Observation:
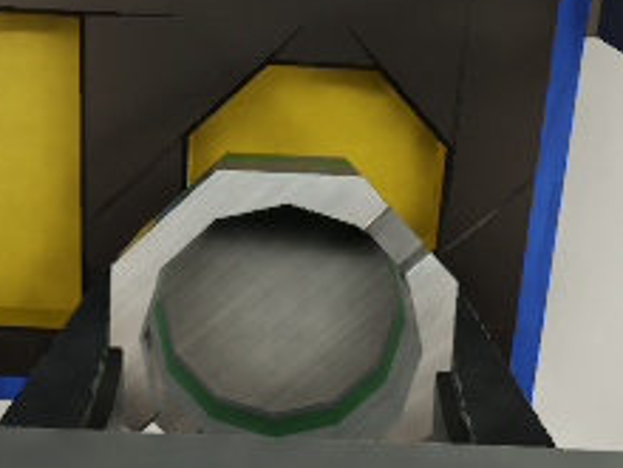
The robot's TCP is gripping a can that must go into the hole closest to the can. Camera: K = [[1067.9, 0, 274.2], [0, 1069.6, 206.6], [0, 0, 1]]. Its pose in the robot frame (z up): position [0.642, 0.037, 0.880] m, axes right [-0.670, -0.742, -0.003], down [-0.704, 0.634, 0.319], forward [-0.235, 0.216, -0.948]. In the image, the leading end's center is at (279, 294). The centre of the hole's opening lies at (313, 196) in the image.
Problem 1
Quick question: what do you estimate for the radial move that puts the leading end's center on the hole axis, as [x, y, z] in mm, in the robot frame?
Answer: [0.9, -8.6, 0.0]

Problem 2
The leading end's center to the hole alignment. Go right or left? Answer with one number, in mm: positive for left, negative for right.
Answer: -6.1

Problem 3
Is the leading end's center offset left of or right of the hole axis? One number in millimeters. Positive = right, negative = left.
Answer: -6.1

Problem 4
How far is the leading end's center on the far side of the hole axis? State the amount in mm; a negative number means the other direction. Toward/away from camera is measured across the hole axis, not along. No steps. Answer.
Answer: +6.2

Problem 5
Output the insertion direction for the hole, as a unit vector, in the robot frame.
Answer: [0.00, 0.00, -1.00]

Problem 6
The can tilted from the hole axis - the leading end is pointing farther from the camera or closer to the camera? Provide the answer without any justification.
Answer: farther

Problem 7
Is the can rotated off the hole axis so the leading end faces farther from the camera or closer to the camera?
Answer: farther
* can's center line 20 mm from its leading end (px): (280, 325)
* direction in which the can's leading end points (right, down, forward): [0.00, -0.12, 0.99]
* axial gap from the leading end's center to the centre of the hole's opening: 27.0 mm
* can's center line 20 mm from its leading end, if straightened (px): (279, 355)
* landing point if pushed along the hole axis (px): (279, 232)
